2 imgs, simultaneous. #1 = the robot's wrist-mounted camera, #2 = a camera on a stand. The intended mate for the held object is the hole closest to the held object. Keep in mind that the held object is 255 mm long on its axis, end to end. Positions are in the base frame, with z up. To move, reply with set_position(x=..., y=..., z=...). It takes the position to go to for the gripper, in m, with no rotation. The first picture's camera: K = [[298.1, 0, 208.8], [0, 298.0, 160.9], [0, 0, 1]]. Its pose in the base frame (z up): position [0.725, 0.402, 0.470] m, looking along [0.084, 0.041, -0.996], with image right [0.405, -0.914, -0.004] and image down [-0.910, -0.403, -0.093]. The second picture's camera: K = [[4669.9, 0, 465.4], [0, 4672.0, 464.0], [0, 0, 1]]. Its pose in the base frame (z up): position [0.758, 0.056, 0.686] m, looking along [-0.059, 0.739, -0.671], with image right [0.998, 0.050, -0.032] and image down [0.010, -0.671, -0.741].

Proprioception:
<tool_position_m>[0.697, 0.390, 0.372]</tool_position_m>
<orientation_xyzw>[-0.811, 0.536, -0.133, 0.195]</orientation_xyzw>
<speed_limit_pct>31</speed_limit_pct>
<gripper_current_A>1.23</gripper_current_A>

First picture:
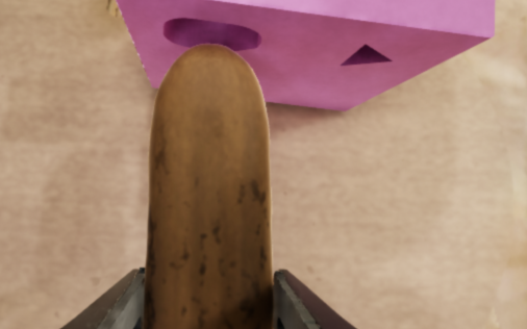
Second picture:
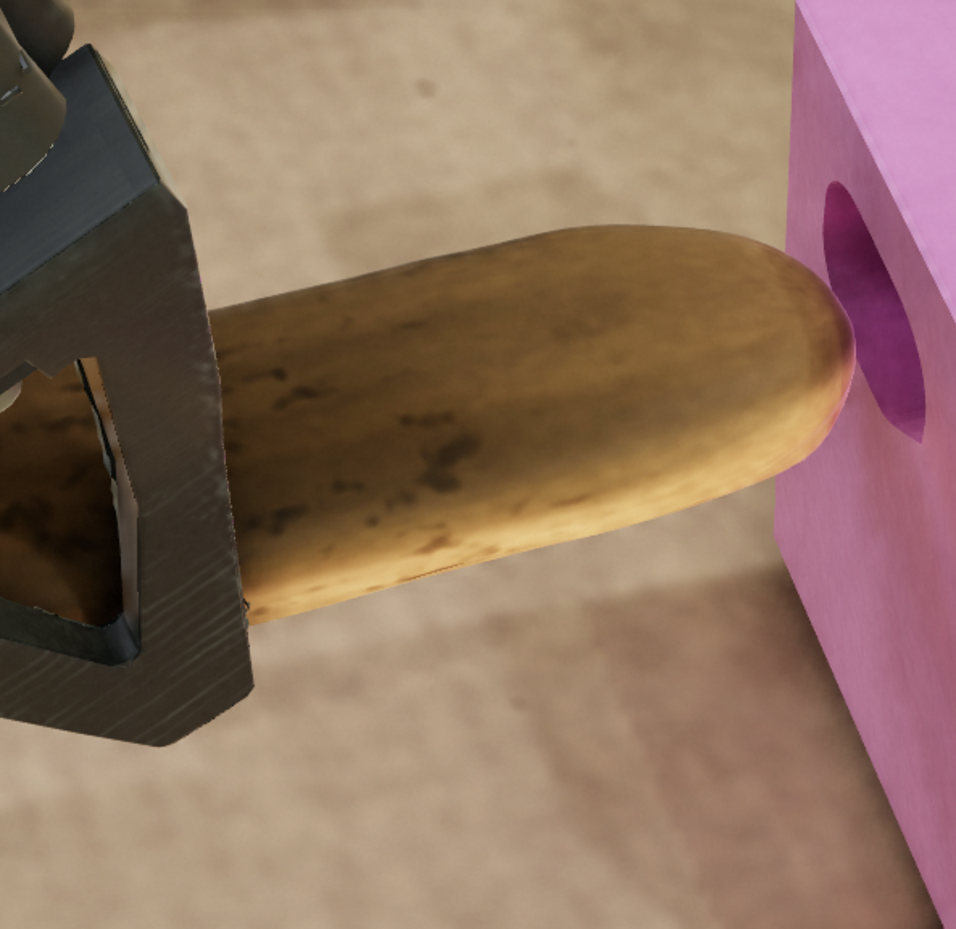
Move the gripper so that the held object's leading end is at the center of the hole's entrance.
set_position(x=0.700, y=0.391, z=0.372)
